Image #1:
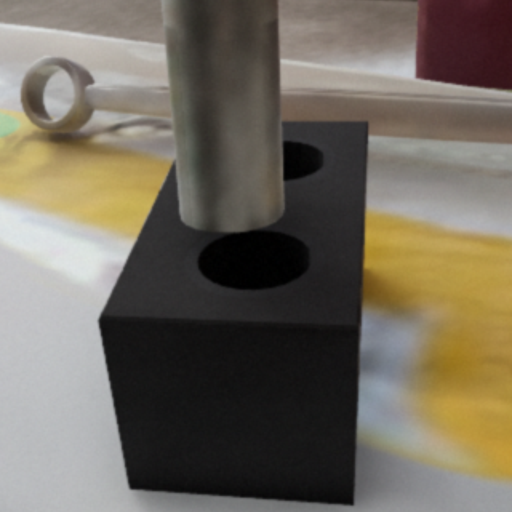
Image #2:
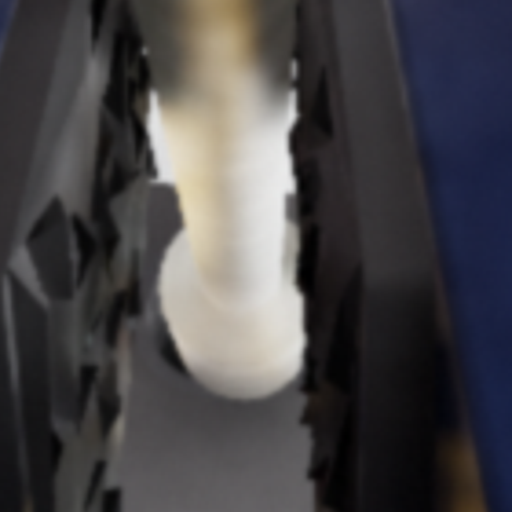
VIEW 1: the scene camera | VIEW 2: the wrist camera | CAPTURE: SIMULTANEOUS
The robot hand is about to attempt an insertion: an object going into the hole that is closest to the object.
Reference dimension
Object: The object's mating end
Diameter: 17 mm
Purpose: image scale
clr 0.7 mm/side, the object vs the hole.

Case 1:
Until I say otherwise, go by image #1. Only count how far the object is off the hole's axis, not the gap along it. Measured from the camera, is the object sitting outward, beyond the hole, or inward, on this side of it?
Outward
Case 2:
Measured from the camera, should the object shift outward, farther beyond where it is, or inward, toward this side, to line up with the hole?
Inward
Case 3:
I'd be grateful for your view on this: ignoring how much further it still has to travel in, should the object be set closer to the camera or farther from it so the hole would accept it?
closer
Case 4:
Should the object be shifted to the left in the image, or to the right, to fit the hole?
It should be shifted to the right.
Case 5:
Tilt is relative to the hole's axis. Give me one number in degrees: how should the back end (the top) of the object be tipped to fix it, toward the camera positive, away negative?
+8°
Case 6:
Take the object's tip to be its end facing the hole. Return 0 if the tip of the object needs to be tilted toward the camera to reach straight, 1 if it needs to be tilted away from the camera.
1
